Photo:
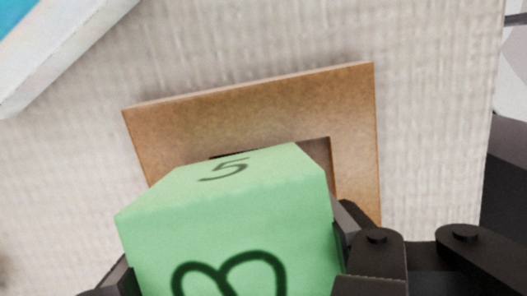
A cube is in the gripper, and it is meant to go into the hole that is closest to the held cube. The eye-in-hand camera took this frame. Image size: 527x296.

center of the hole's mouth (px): (278, 199)
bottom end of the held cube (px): (247, 210)
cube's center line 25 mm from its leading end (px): (246, 230)
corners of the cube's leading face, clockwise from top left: (175, 167), (293, 141), (315, 250), (205, 274)
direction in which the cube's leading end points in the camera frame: [-0.03, -0.16, 0.99]
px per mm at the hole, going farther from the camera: 1.5
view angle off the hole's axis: 30.4 degrees
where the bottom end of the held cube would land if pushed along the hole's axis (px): (248, 199)
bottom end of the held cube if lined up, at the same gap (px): (279, 210)
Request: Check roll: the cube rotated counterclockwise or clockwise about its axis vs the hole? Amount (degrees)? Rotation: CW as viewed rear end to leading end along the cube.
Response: 1.6 degrees counterclockwise
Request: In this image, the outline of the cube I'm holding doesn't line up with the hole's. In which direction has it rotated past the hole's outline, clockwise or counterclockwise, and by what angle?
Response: Counterclockwise, 1.6°.
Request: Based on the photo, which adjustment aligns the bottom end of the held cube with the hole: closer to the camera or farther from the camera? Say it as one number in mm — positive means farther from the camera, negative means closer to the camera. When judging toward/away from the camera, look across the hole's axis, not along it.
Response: 0.7
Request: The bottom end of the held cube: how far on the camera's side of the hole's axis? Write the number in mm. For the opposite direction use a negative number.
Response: 0.7
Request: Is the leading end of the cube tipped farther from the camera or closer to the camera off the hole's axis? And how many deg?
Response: 10.4 degrees farther
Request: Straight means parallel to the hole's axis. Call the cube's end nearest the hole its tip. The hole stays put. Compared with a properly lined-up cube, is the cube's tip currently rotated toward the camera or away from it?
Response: The tip is rotated 10.4° away from the camera.
